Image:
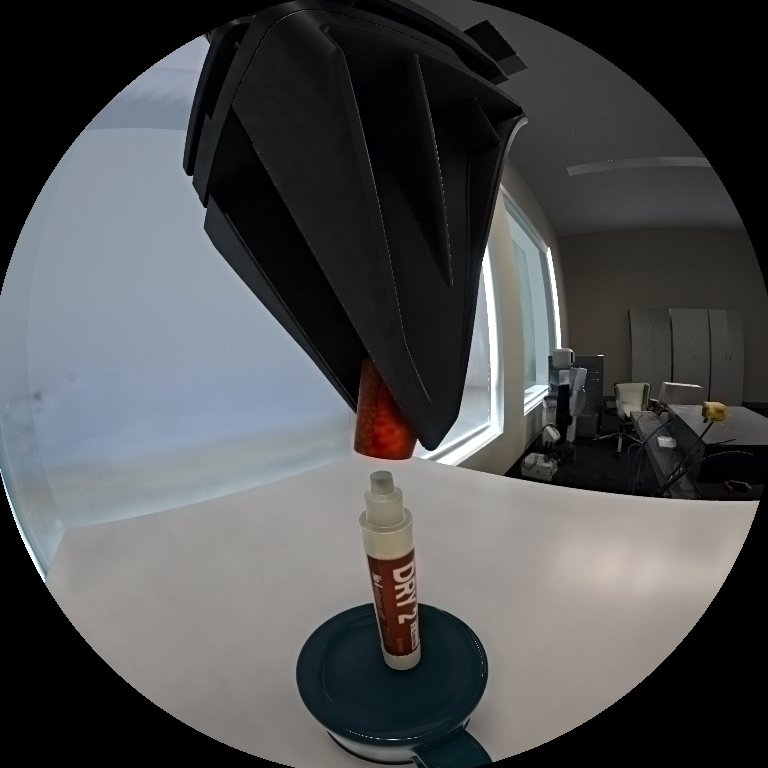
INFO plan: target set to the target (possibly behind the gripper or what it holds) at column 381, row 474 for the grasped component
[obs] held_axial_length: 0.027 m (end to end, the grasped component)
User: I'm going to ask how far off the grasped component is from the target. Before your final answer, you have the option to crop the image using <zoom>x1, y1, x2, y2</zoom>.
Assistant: <zoom>250, 370, 460, 580</zoom>
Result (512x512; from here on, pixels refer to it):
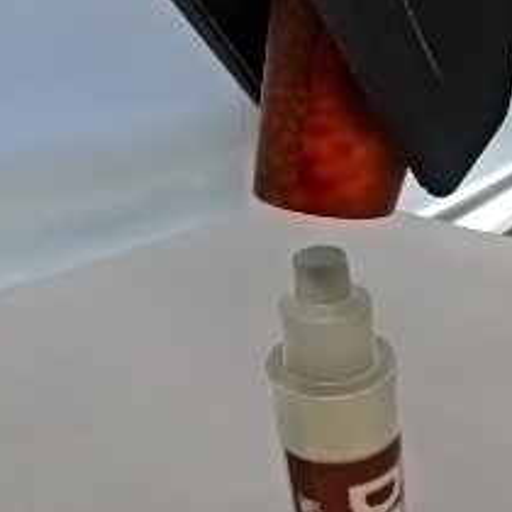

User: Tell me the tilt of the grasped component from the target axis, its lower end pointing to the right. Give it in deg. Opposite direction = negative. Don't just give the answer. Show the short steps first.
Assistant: Lower end at x=323, y=203
10 mm back along its center line: x=337, y=105
If it were straight, that would be at x=317, y=106
The difference has a component of 20.0 px to the right
At about 10.17 px/mm, that's 20.0 / 10.17 = 2.0 mm
Its upper end leans asin(2.0 / 10) = 12° that way, so its lower end points to the left
Final answer: -12

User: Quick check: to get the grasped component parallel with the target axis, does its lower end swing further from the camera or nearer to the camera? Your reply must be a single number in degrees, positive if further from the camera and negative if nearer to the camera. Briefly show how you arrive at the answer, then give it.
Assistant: If it were straight, the grasped component would be seen about 70° from end-on
It's seen about 80° from end-on
Its upper end leans 80 - 70 = 10° further from the camera, so its lower end points nearer to the camera
Final answer: 10

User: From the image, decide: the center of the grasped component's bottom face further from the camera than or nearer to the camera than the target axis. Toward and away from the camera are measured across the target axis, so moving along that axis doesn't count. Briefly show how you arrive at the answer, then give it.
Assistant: Lower end at x=323, y=203, target at x=319, y=255
Gap along the axis ≈ 11.0 mm
Pushed straight on, it lands at x=329, y=298
Its miss has a component of 44.2 px nearer to the camera
Scale that way ≈ 3.85 px/mm
Offset = 44.2 / 3.85 = 11.5 mm
Final answer: Nearer
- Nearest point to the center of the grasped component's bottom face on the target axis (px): x=314, y=169
